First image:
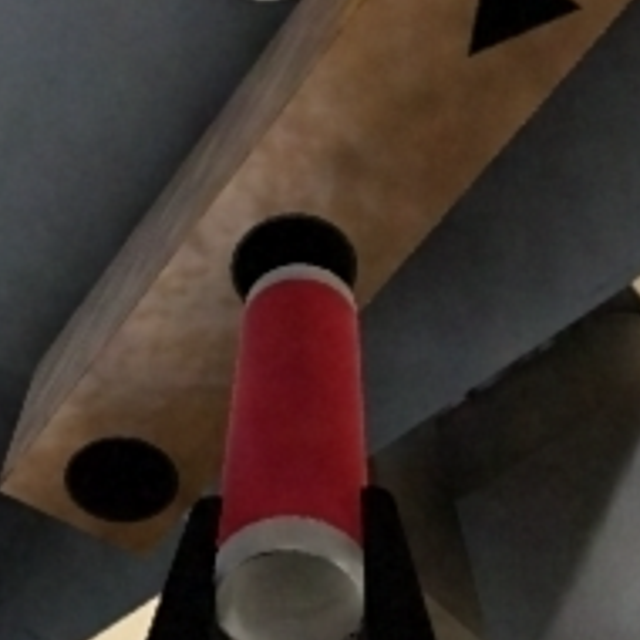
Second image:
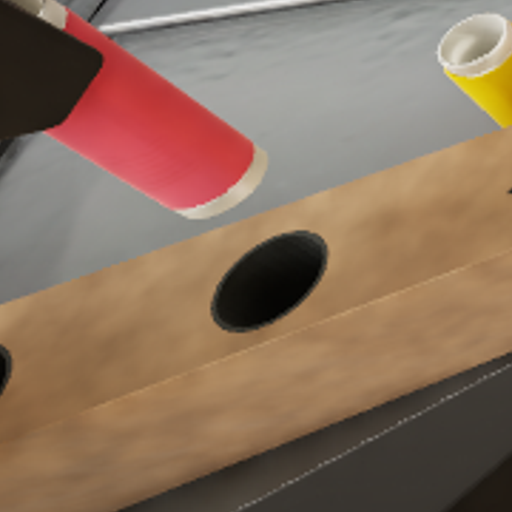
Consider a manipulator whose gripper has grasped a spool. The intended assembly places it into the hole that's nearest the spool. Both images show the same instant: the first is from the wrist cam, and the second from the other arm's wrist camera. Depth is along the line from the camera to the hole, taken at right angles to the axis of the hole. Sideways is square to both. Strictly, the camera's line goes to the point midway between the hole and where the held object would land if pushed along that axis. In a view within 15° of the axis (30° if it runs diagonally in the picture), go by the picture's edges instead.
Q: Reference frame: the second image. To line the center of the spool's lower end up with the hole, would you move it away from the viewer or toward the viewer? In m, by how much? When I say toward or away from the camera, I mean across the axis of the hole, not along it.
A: away, 0.0011 m
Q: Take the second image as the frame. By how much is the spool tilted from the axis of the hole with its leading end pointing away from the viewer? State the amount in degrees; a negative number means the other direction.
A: -3
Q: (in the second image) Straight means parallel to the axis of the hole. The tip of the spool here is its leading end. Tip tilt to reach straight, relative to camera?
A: 3° away from the camera.
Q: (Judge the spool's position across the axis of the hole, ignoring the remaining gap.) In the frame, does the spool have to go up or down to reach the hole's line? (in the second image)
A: It has to go down in the frame.
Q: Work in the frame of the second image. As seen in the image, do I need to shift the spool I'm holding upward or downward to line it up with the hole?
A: downward
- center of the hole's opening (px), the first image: (294, 269)
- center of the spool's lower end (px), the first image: (300, 310)
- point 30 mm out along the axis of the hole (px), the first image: (300, 364)
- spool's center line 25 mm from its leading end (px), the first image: (296, 411)
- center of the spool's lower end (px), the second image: (225, 183)
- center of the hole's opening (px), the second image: (270, 279)
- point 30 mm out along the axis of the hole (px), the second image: (175, 224)
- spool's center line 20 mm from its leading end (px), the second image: (153, 135)
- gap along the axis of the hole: 0.0304 m
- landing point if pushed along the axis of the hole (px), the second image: (315, 241)
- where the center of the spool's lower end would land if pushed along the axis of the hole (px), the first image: (294, 219)
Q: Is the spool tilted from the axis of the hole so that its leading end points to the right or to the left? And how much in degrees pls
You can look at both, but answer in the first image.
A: right, 3°
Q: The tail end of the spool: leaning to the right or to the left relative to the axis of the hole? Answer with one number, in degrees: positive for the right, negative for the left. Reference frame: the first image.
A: -3
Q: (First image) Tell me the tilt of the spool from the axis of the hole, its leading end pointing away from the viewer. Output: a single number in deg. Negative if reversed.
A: 0
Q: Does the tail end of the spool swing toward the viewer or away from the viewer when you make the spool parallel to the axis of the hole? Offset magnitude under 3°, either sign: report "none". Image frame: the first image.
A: none
